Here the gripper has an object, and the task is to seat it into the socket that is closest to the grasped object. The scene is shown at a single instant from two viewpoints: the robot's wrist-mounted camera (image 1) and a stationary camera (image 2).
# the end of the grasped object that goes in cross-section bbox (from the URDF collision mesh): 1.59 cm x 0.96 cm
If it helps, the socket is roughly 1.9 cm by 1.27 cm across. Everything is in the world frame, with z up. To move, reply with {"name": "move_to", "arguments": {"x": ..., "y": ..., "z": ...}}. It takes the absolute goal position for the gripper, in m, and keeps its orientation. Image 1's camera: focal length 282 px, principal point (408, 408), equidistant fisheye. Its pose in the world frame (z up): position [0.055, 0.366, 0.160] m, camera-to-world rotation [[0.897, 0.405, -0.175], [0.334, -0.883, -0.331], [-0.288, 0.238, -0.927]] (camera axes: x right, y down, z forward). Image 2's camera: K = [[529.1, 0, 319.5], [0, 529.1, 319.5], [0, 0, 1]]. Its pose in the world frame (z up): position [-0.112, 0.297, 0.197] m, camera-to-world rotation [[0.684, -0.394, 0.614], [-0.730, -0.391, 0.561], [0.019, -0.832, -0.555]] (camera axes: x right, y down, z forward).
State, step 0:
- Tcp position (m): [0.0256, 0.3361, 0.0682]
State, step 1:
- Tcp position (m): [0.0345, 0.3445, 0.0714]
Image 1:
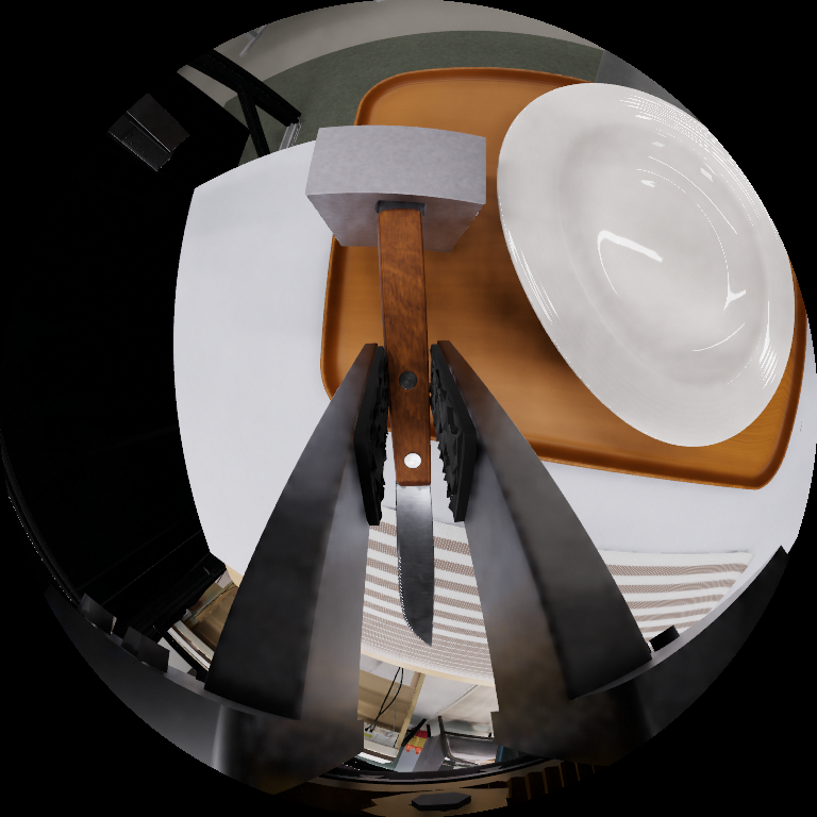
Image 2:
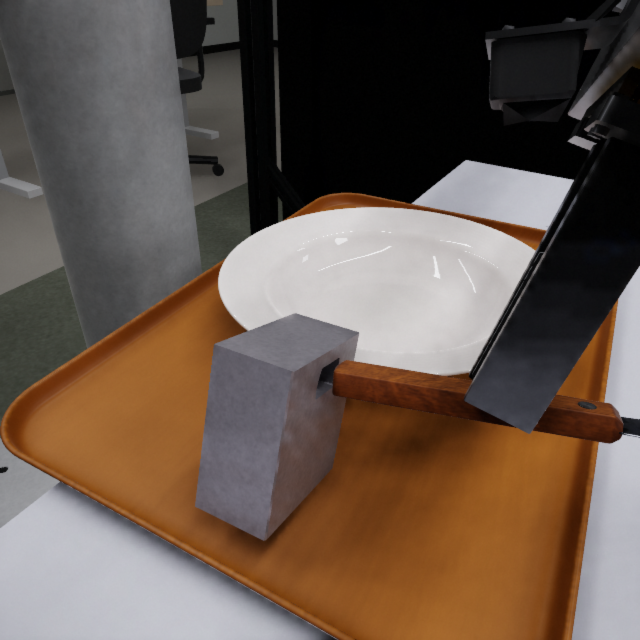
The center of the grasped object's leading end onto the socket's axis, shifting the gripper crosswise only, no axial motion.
{"name": "move_to", "arguments": {"x": 0.0342, "y": 0.3444, "z": 0.0695}}

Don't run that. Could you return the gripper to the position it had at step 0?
{"name": "move_to", "arguments": {"x": 0.0256, "y": 0.3361, "z": 0.0682}}
